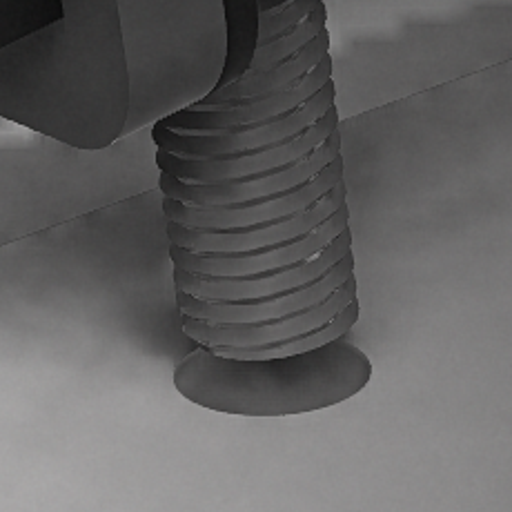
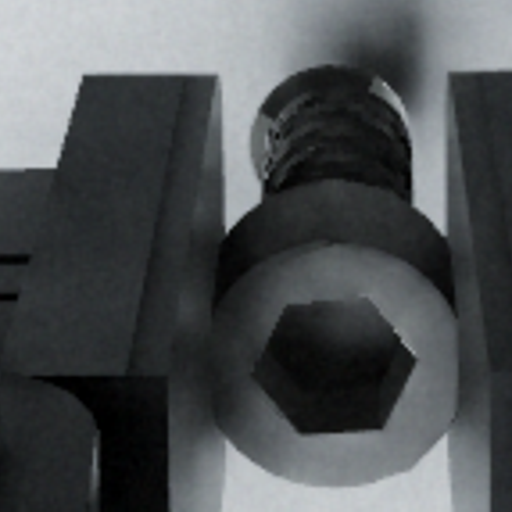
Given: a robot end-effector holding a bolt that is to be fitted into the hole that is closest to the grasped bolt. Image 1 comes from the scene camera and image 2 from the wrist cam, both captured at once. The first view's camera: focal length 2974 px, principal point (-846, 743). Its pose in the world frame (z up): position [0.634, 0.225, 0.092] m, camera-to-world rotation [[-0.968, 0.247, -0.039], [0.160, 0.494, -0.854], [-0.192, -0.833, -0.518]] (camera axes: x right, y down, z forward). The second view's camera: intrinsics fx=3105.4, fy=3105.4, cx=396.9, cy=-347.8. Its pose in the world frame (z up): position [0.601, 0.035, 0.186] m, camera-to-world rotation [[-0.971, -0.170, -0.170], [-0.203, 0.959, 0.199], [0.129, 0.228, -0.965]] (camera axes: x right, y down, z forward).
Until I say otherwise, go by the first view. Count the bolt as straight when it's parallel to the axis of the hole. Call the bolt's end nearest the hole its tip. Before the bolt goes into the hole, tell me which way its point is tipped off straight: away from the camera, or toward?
Away

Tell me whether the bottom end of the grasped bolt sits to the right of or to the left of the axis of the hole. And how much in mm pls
0.1 mm left

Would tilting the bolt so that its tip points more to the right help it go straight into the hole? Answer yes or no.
no

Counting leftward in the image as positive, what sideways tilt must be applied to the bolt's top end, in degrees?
-6°
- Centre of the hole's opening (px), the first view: (271, 370)
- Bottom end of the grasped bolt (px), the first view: (269, 320)
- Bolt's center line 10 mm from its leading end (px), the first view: (245, 137)
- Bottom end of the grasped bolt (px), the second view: (338, 151)
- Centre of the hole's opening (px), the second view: (330, 141)
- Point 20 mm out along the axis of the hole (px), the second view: (372, 290)
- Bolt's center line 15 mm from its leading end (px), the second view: (335, 256)
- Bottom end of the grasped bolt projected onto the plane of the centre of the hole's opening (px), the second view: (333, 134)
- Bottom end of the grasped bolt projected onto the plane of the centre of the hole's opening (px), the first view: (268, 366)

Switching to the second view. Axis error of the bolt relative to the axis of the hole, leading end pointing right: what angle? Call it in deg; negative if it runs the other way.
+6

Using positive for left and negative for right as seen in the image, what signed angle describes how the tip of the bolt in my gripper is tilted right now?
-6°

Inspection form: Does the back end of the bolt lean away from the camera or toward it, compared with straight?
The back end leans 3° toward the camera.

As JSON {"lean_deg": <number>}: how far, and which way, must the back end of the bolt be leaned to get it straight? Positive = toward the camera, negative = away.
{"lean_deg": -3}
